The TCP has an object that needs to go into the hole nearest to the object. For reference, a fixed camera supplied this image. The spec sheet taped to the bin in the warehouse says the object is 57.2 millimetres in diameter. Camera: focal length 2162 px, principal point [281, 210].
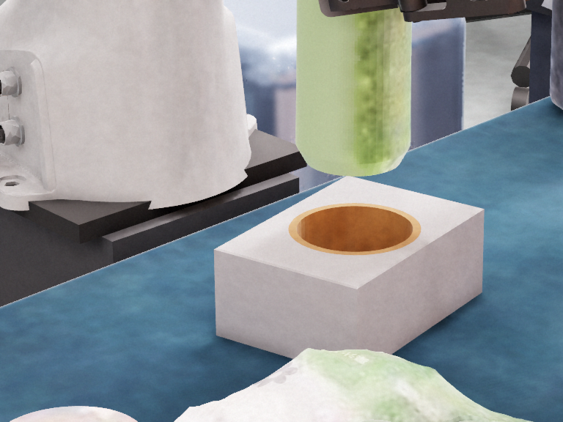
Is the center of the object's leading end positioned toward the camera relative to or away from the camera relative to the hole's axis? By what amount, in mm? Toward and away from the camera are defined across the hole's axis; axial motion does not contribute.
Away, 9 mm
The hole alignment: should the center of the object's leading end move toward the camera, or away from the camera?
Toward
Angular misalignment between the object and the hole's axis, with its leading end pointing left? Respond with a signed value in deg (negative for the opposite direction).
1
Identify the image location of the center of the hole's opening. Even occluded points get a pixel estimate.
[355, 228]
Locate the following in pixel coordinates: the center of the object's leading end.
[352, 159]
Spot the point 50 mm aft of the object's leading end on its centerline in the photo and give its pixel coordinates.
[354, 64]
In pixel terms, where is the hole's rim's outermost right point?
[413, 228]
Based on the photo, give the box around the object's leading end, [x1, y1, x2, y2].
[304, 142, 401, 177]
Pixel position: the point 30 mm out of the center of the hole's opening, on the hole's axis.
[355, 172]
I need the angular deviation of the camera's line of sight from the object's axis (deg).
69 deg
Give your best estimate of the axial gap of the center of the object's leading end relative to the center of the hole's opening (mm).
34 mm
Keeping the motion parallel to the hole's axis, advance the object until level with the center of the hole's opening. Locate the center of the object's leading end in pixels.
[352, 221]
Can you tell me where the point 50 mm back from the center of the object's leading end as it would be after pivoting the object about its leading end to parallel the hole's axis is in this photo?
[352, 64]
